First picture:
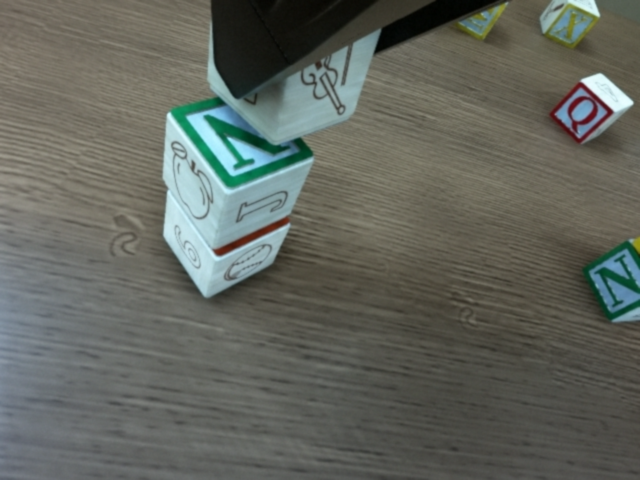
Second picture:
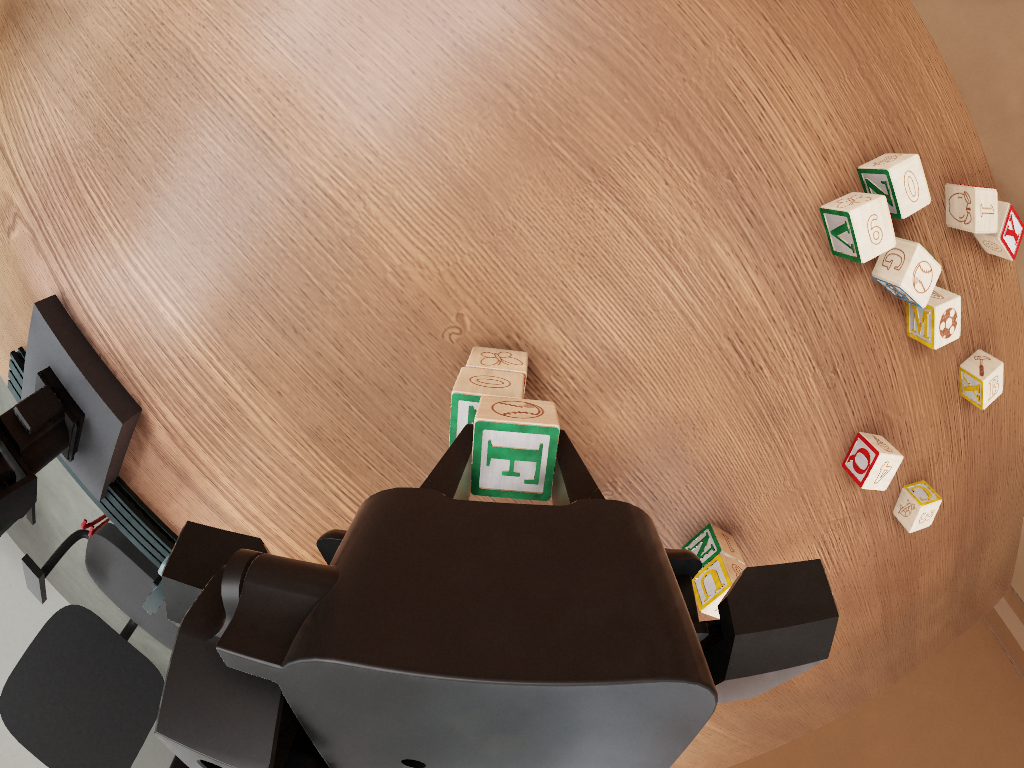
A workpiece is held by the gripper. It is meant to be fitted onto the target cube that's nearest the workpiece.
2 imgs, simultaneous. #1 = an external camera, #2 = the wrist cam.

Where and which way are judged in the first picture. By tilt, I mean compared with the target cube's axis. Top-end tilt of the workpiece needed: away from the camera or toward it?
The top end needs tilting 7° toward the camera.
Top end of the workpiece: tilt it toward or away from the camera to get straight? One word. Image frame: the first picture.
toward
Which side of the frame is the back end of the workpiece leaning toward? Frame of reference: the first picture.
Left
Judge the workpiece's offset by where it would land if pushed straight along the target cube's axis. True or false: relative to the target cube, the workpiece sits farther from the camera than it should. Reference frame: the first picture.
True
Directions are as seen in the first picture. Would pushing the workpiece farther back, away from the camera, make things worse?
Yes
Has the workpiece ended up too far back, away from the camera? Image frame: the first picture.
Yes
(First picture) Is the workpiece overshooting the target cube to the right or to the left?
right
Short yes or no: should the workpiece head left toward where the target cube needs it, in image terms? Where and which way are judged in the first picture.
Yes
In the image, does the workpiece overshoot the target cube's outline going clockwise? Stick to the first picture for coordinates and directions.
No.
